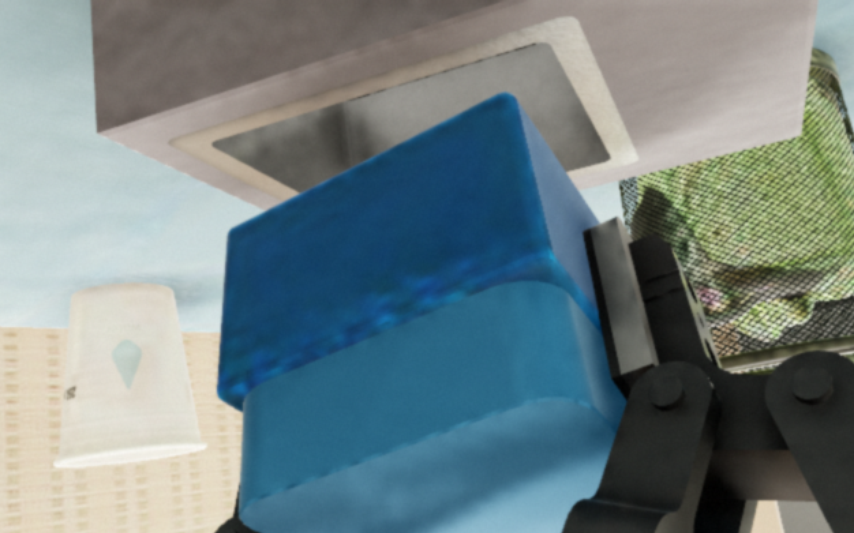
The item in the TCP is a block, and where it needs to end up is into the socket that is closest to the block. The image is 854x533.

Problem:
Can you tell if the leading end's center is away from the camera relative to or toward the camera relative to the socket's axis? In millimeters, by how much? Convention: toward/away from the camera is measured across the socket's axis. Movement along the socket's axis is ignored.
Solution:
Away, 1 mm
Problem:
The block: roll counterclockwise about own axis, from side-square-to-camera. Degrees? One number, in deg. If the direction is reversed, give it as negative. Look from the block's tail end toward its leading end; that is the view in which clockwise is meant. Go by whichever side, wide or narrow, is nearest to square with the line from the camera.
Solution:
25
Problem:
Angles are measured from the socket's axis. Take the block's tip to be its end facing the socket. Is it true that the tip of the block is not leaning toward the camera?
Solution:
Yes
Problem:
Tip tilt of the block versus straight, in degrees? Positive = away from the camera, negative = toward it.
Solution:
+24°
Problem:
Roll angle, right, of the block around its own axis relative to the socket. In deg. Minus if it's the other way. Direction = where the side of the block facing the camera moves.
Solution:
-6
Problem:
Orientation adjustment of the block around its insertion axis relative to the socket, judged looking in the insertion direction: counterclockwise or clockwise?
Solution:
clockwise
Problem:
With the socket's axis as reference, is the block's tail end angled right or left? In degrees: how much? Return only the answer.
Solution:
0 degrees
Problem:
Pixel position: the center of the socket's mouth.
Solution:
(432, 152)
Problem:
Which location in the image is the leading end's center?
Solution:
(440, 248)
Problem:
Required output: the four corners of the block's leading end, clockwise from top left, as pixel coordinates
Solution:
(223, 227), (508, 83), (631, 266), (393, 362)
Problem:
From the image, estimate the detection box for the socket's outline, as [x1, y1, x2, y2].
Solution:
[206, 39, 612, 224]
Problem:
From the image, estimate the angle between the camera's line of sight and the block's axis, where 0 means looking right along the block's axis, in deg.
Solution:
51 degrees
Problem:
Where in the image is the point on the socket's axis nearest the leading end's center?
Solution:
(445, 247)
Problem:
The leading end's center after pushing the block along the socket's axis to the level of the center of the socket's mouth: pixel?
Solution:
(426, 154)
